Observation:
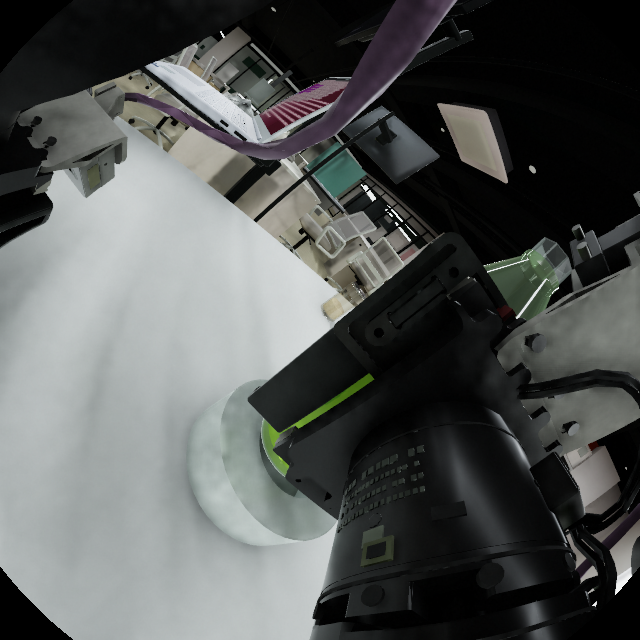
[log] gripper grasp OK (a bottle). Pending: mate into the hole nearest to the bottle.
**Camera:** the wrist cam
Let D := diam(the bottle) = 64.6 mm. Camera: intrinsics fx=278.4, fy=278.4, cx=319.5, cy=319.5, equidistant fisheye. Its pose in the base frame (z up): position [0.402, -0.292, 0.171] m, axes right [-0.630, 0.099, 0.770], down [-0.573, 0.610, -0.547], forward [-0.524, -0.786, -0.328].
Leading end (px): (293, 445)
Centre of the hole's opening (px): (293, 455)
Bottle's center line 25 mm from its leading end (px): (318, 431)
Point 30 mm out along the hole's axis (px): (326, 441)
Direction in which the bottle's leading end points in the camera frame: [-0.72, 0.60, 0.34]
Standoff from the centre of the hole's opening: 3.9 mm
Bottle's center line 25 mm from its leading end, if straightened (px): (320, 433)
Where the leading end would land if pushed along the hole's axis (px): (289, 447)
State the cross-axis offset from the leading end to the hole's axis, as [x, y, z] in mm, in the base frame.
[-4.3, 5.2, 0.0]
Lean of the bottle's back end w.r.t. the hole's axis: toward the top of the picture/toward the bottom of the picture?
Up
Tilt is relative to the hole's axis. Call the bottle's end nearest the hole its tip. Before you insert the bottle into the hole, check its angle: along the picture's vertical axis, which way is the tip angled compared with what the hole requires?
Down
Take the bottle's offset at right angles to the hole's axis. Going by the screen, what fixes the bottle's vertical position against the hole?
Bring it lower
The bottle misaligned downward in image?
No
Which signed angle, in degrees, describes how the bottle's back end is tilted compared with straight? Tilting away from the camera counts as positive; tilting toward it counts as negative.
-2.4°
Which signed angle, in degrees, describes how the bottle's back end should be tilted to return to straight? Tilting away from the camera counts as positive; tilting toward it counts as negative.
+2.4°
